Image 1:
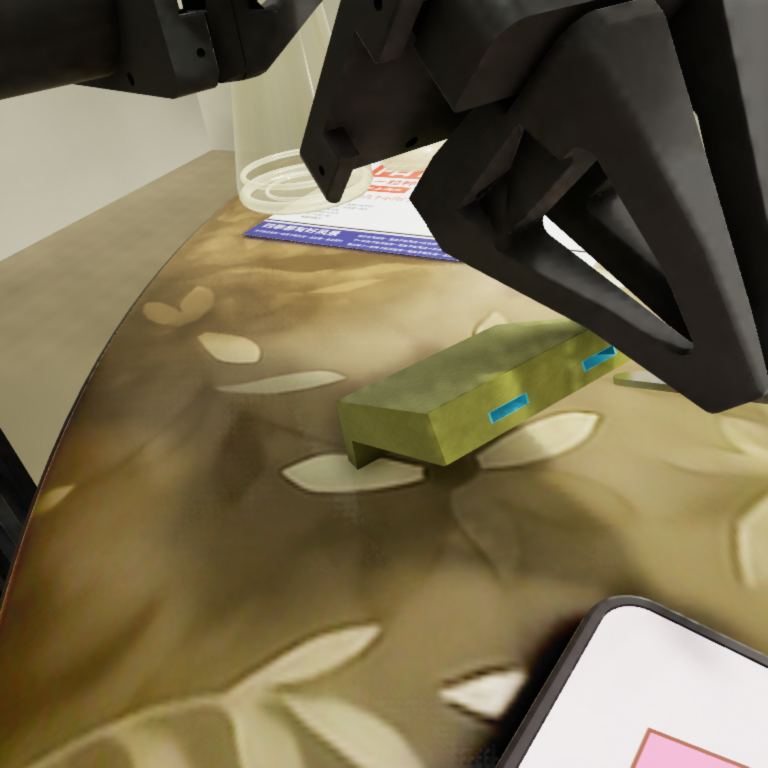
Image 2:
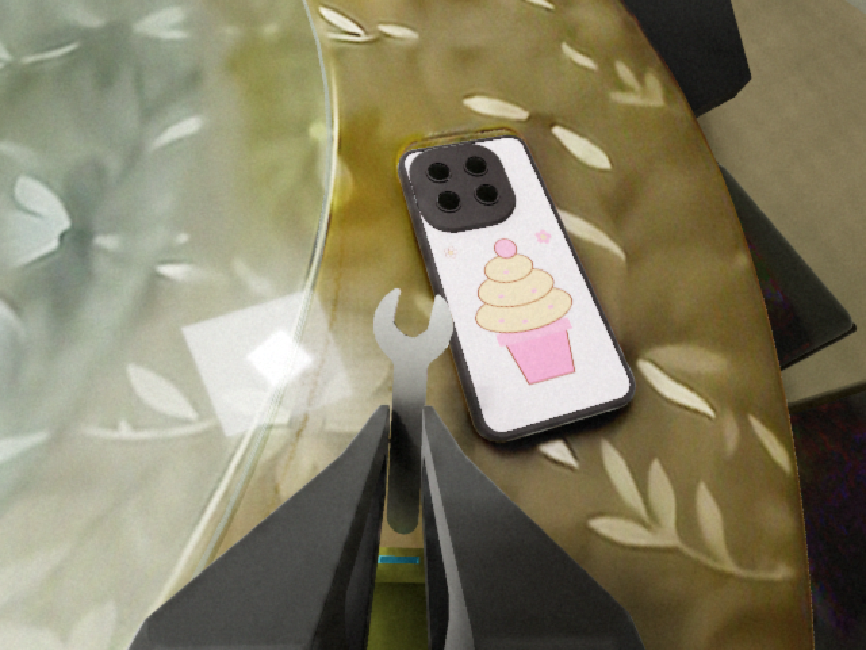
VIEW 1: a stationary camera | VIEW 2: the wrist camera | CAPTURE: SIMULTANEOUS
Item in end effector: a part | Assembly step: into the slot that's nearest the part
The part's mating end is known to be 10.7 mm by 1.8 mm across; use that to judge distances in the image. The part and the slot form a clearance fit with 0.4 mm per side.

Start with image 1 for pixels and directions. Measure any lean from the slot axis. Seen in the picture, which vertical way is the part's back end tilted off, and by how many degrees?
Down, 4°

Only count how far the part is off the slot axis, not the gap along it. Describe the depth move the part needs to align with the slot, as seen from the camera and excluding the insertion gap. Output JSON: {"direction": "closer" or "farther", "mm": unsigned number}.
{"direction": "closer", "mm": 1.6}

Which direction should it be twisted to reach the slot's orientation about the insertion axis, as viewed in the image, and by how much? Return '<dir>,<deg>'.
counterclockwise,12

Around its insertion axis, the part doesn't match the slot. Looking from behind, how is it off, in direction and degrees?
Clockwise by 12°

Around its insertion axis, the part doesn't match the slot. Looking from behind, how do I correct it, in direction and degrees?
Counter-clockwise by 12°

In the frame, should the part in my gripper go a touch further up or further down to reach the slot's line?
up

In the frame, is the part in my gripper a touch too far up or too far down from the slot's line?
down
